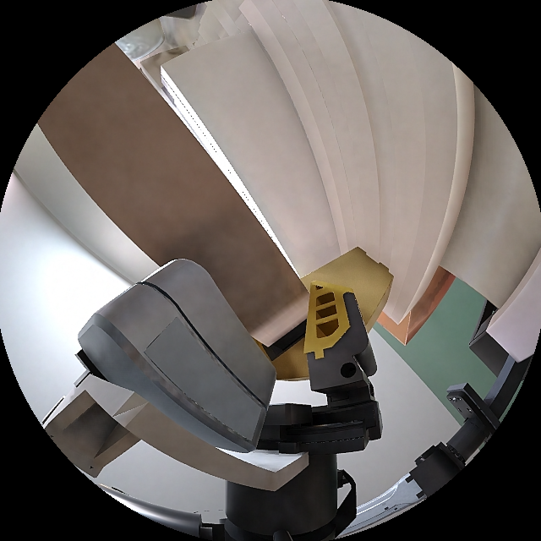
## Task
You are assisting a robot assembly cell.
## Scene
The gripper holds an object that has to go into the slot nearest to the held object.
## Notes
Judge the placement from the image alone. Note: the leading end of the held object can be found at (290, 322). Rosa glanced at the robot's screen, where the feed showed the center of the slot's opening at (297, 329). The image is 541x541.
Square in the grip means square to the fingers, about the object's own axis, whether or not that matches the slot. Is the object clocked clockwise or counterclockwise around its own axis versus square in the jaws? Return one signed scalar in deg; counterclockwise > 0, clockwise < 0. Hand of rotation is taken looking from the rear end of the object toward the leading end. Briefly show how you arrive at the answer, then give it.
Across its leading end, its midline runs from (265, 341) to (315, 303)
Square in the fingers, that would run from (263, 330) to (320, 313)
So it's rolled about 26° counterclockwise
So: 26
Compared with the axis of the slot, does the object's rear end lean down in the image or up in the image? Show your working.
Leading end at (290, 322)
50 mm back along its center line: (253, 286)
If it were straight, that would be at (261, 295)
The difference has a component of 11.2 px up in the image
At about 1.51 px/mm, that's 11.2 / 1.51 = 7.4 mm
Its rear end leans asin(7.4 / 50) = 9° that way, so its leading end points down in the image
So: Up
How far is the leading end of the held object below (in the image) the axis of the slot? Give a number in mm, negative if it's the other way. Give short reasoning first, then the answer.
Leading end at (290, 322), slot at (297, 329)
Gap along the axis ≈ 3.9 mm
Pushed straight in, it lands at (291, 324)
Its miss has a component of 6.0 px up in the image
Scale that way ≈ 1.2 px/mm
Offset = 6.0 / 1.2 = 5.0 mm
So: -5.0
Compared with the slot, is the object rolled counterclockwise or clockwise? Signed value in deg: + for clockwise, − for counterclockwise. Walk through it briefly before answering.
Across its leading end, its midline runs from (265, 341) to (315, 303)
Matched to the slot, that would run from (265, 342) to (314, 302)
So it's rolled about 2° clockwise
So: 2
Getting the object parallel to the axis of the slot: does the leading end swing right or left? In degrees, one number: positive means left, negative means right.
7
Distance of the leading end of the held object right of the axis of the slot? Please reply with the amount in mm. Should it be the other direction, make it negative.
-4.2
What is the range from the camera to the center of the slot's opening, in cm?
15.0 cm
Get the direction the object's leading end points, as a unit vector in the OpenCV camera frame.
[0.51, 0.61, 0.61]
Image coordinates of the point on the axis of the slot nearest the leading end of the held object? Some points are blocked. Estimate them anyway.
(295, 328)
